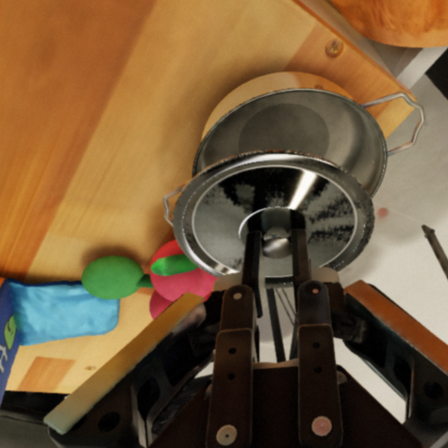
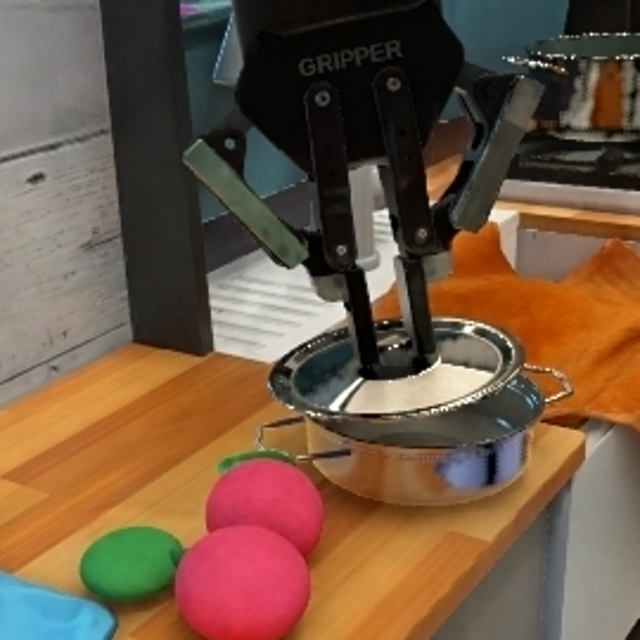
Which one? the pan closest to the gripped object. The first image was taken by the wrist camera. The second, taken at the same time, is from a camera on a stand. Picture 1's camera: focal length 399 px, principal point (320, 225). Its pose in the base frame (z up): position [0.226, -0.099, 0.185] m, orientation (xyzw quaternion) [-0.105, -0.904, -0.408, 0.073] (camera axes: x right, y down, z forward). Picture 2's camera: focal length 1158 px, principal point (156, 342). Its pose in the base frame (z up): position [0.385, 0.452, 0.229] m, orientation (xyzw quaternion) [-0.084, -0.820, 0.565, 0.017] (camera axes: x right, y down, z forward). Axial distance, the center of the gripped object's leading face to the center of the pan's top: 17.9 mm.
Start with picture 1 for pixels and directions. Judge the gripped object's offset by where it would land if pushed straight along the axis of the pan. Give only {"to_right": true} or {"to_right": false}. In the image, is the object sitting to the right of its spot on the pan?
{"to_right": false}

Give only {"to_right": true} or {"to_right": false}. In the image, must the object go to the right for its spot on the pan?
{"to_right": true}

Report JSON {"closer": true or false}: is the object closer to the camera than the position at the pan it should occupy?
{"closer": false}

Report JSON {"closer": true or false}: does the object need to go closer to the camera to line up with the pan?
{"closer": true}
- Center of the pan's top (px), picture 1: (294, 179)
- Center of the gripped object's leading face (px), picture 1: (276, 228)
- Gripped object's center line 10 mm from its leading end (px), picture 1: (276, 243)
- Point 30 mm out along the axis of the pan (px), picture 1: (305, 221)
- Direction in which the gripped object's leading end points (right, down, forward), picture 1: [-0.09, -0.73, 0.68]
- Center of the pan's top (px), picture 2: (417, 393)
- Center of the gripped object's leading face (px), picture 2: (394, 369)
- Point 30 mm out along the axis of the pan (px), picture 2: (418, 325)
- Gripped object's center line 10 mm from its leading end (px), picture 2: (391, 346)
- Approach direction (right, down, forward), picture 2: [0.07, 0.93, 0.36]
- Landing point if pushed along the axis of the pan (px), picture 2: (393, 410)
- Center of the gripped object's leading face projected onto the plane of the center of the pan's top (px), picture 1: (271, 203)

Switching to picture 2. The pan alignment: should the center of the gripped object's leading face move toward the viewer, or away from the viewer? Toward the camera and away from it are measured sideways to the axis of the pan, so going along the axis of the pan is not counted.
Away

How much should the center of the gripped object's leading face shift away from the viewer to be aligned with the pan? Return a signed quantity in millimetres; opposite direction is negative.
17
